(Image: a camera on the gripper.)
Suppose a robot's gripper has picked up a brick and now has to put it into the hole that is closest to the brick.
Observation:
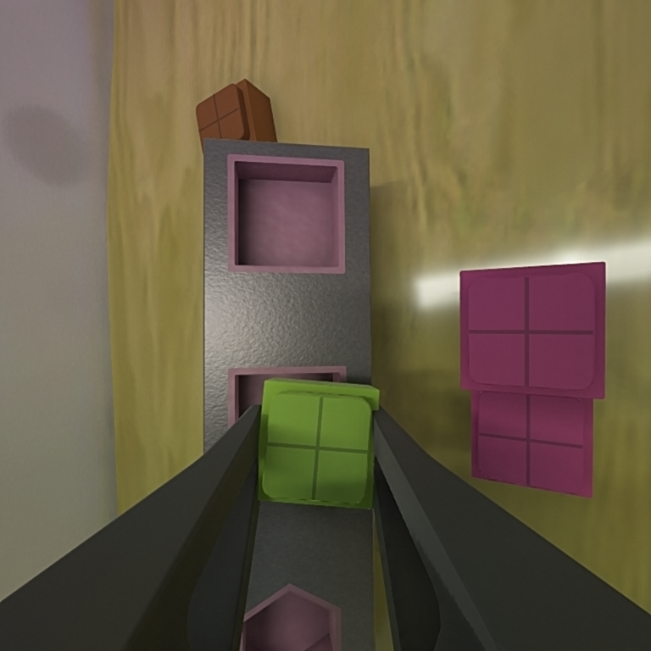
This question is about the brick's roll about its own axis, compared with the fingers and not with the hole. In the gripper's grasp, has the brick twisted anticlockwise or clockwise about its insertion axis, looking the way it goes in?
Clockwise
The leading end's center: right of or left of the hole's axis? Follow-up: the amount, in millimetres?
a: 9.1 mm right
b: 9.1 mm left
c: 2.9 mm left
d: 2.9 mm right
a
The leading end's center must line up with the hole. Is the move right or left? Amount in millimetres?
9.1 mm left
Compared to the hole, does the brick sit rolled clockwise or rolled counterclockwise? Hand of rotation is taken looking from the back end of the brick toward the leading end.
Clockwise
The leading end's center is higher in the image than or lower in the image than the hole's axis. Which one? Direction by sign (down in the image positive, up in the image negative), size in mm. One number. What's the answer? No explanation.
0.5
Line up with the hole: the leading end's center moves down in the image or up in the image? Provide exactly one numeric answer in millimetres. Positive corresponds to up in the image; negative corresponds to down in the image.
0.5
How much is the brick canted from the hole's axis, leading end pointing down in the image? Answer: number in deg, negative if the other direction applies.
4
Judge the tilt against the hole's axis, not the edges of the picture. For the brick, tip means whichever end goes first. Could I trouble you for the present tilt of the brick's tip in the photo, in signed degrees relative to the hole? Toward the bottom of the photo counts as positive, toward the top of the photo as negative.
+4°
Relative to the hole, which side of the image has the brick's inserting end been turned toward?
Right
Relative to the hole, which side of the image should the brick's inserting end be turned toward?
Left
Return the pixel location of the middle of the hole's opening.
x=288, y=426
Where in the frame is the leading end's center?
x=317, y=431
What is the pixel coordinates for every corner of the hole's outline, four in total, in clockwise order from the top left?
x=234, y=374, x=339, y=372, x=340, y=476, x=234, y=482
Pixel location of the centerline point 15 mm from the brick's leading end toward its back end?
x=317, y=440
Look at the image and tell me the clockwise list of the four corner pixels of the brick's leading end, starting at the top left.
x=273, y=377, x=370, y=385, x=363, y=486, x=263, y=478
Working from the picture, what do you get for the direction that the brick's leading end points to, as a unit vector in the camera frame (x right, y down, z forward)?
[-0.02, 0.10, 1.00]
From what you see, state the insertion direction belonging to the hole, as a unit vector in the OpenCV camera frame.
[-0.14, 0.03, 0.99]
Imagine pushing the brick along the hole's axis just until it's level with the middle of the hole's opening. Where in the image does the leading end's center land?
x=315, y=426
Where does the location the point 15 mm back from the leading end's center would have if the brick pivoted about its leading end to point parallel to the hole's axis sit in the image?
x=324, y=444
